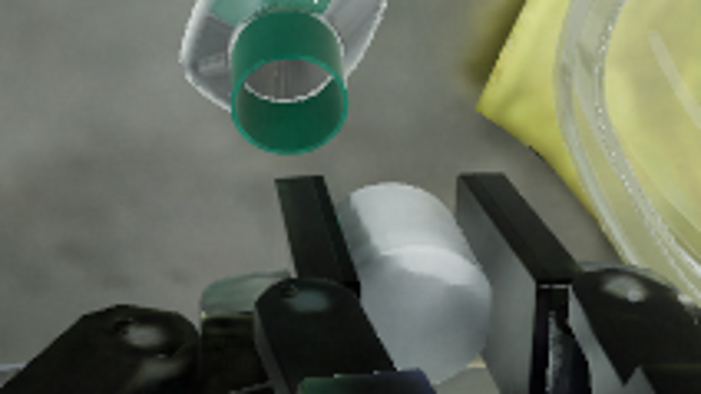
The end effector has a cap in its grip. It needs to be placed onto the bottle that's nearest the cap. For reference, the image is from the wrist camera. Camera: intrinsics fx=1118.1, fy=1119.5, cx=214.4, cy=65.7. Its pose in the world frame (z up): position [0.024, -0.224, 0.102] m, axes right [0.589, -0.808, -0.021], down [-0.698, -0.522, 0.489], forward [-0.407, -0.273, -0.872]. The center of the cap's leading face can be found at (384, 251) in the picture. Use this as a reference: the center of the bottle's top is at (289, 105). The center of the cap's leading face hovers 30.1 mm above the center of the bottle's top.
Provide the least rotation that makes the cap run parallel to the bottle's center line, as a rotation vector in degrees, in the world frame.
[1, -10, 0]
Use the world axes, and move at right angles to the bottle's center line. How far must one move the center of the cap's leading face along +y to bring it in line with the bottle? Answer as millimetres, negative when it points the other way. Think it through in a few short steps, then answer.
Move right ≈ -12.1 mm, along [0.71, -0.71, 0.00]
Move farther from the camera ≈ -9.0 mm, along [-0.71, -0.71, 0.00]
y: -12.1 × -0.71 + -9.0 × -0.71 = 15.0 mm
Final answer: 15.0
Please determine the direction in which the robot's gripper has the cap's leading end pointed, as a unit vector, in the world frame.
[-0.18, -0.02, -0.98]
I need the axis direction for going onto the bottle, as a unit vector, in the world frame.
[0.00, 0.00, -1.00]
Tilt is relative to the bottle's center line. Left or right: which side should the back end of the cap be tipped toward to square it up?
Left
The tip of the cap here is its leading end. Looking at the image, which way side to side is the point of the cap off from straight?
Left
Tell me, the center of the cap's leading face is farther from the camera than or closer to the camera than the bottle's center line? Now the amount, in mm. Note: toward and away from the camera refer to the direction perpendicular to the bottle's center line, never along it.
farther, 9.0 mm
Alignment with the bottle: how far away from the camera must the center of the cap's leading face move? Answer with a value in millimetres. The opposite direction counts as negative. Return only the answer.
-9.0
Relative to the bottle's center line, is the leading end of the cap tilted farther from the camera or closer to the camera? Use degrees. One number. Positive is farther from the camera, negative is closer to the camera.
8
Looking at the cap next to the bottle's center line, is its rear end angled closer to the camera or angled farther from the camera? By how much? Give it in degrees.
closer, 8°
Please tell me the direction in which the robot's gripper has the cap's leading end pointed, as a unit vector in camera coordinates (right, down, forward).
[-0.07, -0.35, 0.94]
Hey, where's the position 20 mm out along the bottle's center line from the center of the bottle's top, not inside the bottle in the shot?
(294, 173)
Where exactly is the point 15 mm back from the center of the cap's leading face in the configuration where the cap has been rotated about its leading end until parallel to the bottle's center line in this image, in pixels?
(396, 320)
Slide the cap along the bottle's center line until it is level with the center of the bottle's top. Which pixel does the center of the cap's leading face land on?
(365, 141)
